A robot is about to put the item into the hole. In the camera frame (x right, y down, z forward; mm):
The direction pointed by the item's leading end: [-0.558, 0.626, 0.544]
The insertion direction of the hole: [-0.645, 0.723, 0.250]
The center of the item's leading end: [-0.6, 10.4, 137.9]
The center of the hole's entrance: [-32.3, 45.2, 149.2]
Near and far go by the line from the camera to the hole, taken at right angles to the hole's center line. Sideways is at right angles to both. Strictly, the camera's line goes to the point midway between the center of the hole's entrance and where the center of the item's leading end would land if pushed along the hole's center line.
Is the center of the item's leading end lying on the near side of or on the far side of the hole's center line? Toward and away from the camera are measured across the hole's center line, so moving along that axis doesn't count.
Far side
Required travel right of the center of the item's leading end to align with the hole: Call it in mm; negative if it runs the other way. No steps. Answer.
-0.5
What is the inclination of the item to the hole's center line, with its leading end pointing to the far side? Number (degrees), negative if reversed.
18
